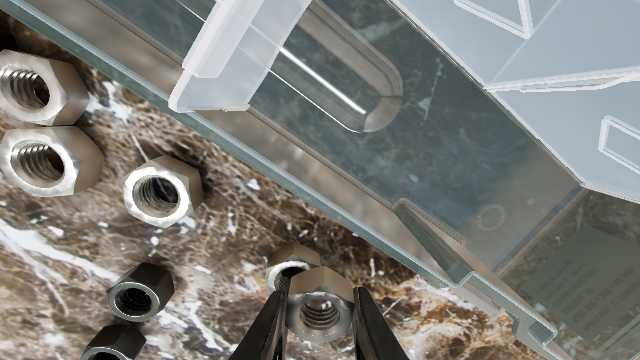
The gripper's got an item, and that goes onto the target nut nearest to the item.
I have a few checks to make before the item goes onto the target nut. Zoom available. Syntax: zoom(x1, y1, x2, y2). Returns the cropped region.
zoom(200, 150, 410, 360)
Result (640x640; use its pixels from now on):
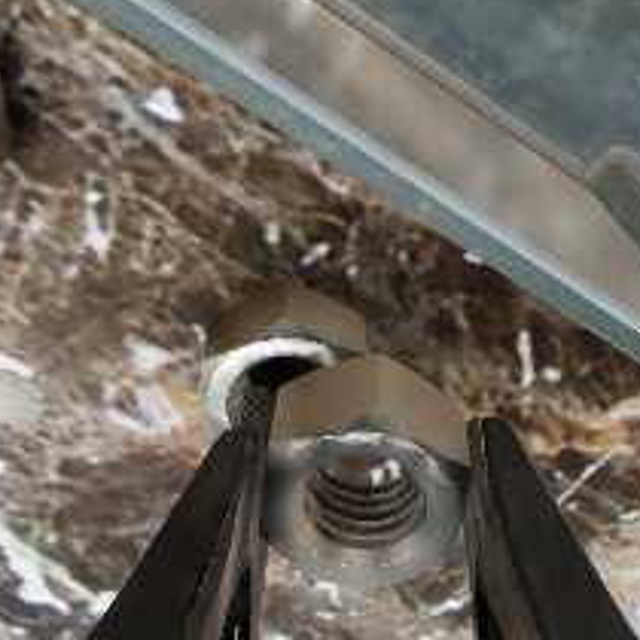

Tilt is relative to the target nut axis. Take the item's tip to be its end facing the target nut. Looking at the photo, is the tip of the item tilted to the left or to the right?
To the right.

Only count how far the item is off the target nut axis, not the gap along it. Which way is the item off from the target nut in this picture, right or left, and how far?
Right, 10.6 mm

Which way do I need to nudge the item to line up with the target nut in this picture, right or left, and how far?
Left, 10.6 mm
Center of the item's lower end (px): [364, 433]
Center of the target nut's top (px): [285, 405]
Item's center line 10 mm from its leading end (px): [363, 495]
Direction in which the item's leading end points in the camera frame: [0.02, -0.30, 0.95]
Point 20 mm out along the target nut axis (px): [281, 524]
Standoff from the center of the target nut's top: 8.1 mm
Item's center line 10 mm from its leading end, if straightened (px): [371, 494]
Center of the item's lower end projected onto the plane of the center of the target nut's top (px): [360, 392]
